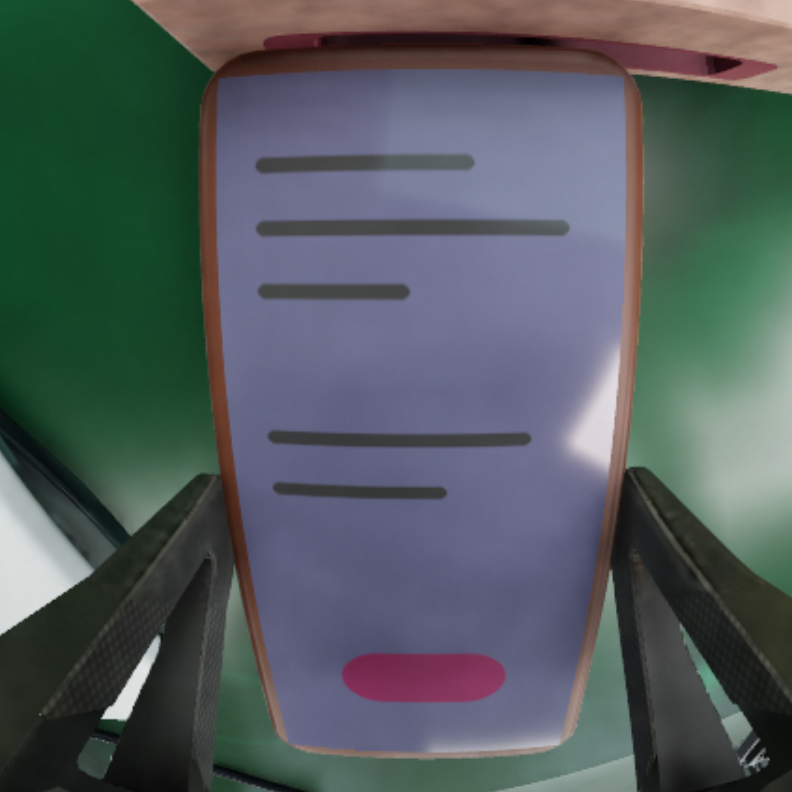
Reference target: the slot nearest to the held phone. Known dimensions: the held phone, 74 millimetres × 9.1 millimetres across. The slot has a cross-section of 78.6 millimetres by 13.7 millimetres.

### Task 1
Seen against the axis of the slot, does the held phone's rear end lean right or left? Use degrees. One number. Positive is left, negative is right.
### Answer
1.2

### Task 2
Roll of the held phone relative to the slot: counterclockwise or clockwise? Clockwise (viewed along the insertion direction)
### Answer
Counterclockwise

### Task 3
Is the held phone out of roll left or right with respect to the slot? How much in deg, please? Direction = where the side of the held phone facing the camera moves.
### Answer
Left, 5.6°

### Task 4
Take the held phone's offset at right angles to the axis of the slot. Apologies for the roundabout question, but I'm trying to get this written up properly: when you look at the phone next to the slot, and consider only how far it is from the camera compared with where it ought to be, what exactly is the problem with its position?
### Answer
It's too close to the camera
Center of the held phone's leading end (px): (420, 46)
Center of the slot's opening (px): (545, 50)
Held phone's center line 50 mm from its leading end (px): (421, 347)
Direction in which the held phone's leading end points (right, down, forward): [0.00, -0.99, -0.11]
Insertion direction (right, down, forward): [-0.02, -0.99, -0.10]
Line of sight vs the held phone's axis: 73.8°
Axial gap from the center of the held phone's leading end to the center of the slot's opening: 1 mm
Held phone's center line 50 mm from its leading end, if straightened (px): (427, 347)
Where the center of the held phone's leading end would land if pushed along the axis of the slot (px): (420, 43)
